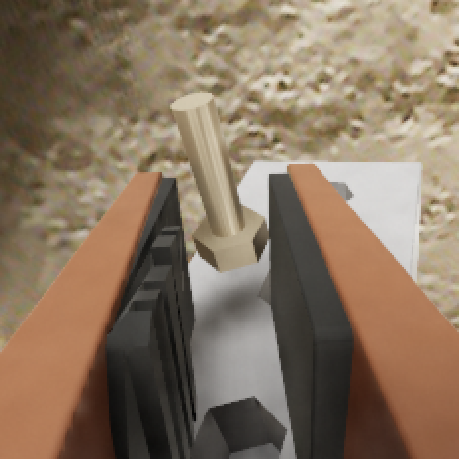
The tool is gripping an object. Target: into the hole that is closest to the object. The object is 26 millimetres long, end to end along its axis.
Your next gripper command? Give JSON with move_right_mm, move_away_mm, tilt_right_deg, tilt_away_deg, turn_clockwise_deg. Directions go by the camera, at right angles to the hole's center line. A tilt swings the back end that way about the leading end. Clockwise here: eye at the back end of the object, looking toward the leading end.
{"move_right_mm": 8.8, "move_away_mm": 3.1, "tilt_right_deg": 0, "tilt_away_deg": -1, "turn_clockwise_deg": 0}
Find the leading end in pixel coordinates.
(234, 247)
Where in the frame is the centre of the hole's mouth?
(294, 286)
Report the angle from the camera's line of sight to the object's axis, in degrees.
51
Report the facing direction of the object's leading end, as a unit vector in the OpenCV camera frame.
[0.21, 0.80, 0.56]
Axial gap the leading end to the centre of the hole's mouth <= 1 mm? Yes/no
no
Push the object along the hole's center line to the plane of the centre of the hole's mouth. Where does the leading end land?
(253, 308)
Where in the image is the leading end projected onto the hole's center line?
(281, 223)
